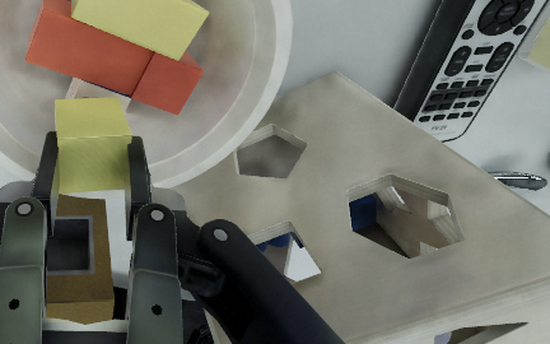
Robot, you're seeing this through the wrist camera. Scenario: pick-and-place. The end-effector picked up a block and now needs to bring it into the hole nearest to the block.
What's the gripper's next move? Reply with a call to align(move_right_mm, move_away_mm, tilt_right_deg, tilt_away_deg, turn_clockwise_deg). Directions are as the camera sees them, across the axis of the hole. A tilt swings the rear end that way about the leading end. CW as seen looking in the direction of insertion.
align(-13.9, 0.9, 0, 0, 5)
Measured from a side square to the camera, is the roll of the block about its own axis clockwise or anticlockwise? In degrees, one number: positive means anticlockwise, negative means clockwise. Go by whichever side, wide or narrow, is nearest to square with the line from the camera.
9
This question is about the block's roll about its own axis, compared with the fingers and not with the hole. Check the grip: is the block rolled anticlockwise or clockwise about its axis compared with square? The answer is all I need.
Anticlockwise
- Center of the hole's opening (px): [60, 243]
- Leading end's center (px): [88, 168]
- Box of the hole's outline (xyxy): [28, 218, 90, 271]
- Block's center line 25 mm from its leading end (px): [90, 125]
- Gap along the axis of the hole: 5.7 cm
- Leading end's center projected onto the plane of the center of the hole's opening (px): [85, 244]
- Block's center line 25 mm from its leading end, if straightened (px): [90, 125]
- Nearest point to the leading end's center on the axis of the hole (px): [59, 167]
